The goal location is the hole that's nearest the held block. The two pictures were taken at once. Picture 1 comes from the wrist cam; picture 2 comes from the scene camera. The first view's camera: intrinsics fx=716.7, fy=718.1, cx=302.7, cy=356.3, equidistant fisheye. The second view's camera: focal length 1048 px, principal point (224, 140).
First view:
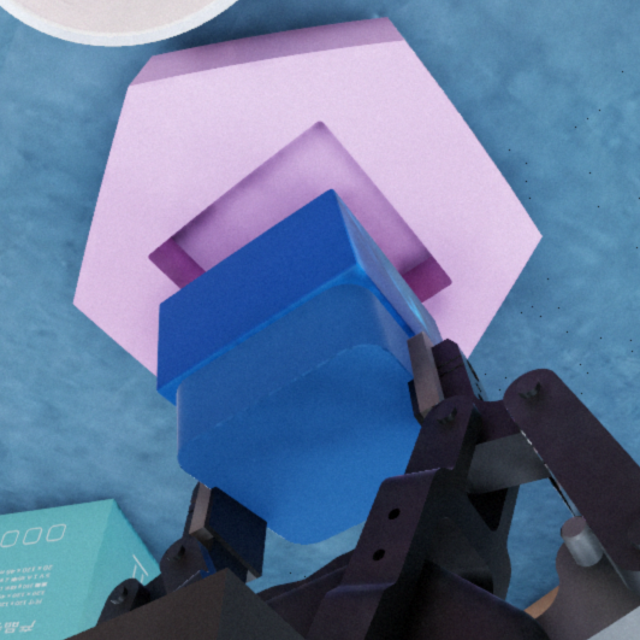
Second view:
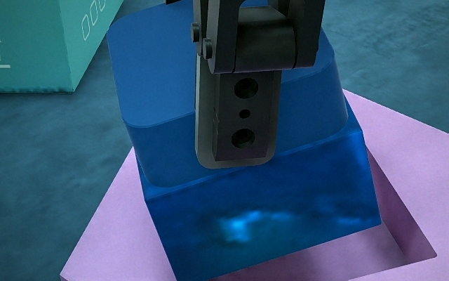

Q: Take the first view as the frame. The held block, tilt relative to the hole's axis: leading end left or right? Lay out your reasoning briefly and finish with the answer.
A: Leading end at (302, 313)
50 mm back along its center line: (326, 430)
If it were straight, that would be at (305, 417)
The difference has a component of 20.8 px right
At about 3.74 px/mm, that's 20.8 / 3.74 = 5.6 mm
Its tail end leans asin(5.6 / 50) = 6° that way, so its leading end points left
Final answer: Left
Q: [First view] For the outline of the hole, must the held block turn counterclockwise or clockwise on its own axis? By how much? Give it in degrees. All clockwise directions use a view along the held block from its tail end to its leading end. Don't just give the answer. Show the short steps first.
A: Across its leading end, its midline runs from (223, 362) to (389, 259)
Matched to the hole, that would run from (227, 366) to (385, 255)
So it's rolled about 4° clockwise
Final answer: Counterclockwise, 4°
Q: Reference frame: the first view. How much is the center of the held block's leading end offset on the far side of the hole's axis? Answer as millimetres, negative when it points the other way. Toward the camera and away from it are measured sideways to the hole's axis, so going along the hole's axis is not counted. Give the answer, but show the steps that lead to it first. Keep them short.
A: The first view: leading end at (302, 313), hole at (302, 268)
The second view: leading end at (258, 190), hole at (294, 215)
Let g be the gap along the axis, d the offset away from the first view's camera, and s the offset to the right in the first view
s ≈ -0.2 mm
In the first view it looks 14.3 mm out along the axis: 0.5 g + 0.87 d = 14.3
In the second view it looks 8.9 mm out along the axis: 0.77 g + 0.25 d - 0.59 s = 8.9
Solving: g = 7.5 mm, d = 12.1 mm
Final answer: 12.1
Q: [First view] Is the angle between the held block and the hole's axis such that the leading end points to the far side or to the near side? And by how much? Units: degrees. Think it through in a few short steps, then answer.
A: If it were straight, the held block would be seen about 33° from end-on
It's seen about 40° from end-on
Its tail end leans 40 - 33 = 7° to the far side, so its leading end points to the near side
Final answer: Near side, 7°
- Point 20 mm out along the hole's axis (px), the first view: (303, 302)
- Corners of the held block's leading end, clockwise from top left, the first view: (157, 304), (332, 186), (436, 321), (279, 412)
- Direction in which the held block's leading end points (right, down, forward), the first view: [-0.13, -0.67, 0.73]
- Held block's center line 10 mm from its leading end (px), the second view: (251, 168)
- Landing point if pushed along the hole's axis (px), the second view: (260, 208)
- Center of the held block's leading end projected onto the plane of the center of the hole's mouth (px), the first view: (302, 300)
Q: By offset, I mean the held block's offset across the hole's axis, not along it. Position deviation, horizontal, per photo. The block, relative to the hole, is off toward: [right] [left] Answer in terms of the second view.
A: Left
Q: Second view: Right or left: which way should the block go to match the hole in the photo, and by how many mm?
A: Right, 11.0 mm
